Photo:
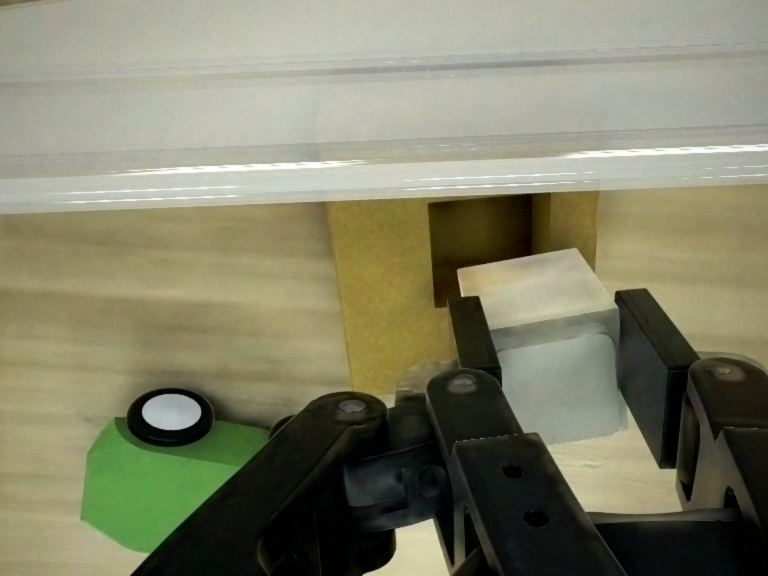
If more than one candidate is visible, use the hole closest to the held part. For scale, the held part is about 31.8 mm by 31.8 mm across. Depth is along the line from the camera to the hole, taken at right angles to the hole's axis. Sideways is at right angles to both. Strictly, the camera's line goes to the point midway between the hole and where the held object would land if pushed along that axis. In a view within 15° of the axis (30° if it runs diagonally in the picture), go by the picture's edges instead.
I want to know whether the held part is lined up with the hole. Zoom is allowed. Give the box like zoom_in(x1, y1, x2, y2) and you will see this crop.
zoom_in(280, 90, 720, 530)
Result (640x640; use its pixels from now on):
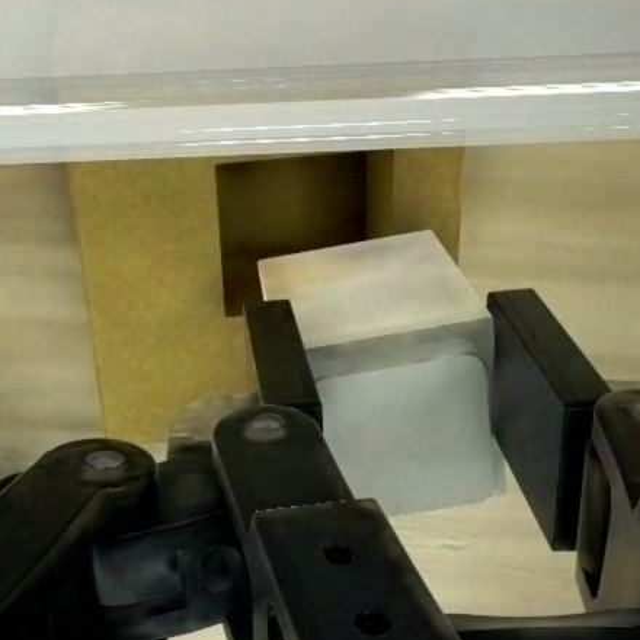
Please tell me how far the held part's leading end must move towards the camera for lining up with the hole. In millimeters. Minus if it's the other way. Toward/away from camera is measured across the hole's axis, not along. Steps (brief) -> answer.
Leading end at (354, 322), hole at (306, 236)
Gap along the axis ≈ 11.6 mm
Pushed straight in, it lands at (343, 292)
Its miss has a component of 64.7 px further from the camera
Scale that way ≈ 4.5 px/mm
Offset = 64.7 / 4.5 = 14.4 mm
So: 14.4
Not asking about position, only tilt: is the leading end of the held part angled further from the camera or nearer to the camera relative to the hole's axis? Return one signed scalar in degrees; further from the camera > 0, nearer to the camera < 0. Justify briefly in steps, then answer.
Leading end at (354, 322)
30 mm back along its center line: (385, 400)
If it were straight, that would be at (387, 416)
The difference has a component of 15.5 px nearer to the camera
At about 4.99 px/mm, that's 15.5 / 4.99 = 3.1 mm
Its tail end leans asin(3.1 / 30) = 6° that way, so its leading end points further from the camera
So: 6
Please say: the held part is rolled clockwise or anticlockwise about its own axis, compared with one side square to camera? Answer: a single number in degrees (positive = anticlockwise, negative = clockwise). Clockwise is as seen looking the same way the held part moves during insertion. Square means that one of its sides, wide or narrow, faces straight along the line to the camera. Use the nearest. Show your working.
Across its leading end, its midline runs from (270, 336) to (439, 307)
Square to the camera, that would run from (274, 353) to (435, 290)
So it's rolled about 13° clockwise
So: -13
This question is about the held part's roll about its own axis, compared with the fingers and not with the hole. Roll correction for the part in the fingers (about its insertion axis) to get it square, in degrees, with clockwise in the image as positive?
7°
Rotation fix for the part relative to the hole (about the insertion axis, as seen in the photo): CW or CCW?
CW
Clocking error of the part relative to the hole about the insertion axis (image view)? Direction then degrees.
CCW 6 deg
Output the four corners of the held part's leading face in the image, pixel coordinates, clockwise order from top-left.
(256, 259), (431, 228), (446, 381), (282, 409)
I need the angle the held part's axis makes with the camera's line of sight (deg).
27°
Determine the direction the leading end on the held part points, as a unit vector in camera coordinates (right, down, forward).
[0.01, -0.39, 0.92]
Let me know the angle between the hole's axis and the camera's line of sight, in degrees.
27°
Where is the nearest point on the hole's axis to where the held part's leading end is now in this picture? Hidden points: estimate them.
(314, 264)
